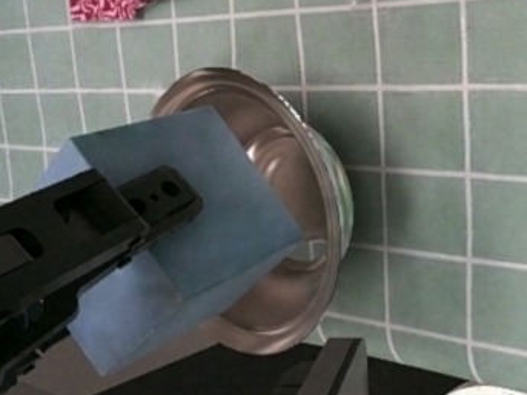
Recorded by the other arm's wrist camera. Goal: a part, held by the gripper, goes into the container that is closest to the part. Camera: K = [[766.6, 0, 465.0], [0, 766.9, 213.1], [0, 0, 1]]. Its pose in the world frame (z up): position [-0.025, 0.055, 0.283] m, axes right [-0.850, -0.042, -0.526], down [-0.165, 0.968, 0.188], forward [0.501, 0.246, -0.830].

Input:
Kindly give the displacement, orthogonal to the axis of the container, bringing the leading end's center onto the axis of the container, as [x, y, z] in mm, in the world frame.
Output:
[6.8, 5.2, 0.0]
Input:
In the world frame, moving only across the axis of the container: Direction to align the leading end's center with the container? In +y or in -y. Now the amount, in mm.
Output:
5 mm +y
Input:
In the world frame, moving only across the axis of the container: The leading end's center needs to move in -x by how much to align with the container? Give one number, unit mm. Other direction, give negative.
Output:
-7
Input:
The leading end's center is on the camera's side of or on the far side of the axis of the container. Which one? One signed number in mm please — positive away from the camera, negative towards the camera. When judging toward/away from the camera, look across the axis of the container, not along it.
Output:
-8
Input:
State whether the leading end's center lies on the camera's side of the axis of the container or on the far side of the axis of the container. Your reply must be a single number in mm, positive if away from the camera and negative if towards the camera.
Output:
-8
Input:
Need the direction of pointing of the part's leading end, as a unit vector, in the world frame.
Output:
[0.09, -0.09, -0.99]
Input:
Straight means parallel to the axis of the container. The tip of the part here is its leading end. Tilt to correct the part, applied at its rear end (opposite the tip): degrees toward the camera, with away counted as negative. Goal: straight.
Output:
-3°
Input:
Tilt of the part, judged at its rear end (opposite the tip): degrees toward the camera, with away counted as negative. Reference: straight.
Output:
3°
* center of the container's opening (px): [229, 215]
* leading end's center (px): [219, 211]
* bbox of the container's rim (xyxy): [138, 73, 336, 349]
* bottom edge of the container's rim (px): [264, 351]
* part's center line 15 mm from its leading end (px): [194, 221]
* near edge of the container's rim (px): [331, 191]
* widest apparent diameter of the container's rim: 282 px
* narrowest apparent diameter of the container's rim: 188 px
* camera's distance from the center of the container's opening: 37.3 cm
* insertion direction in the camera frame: [0.53, -0.19, 0.83]
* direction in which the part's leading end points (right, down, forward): [0.45, -0.28, 0.85]
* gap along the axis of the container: 11 mm
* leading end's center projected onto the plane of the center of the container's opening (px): [239, 207]
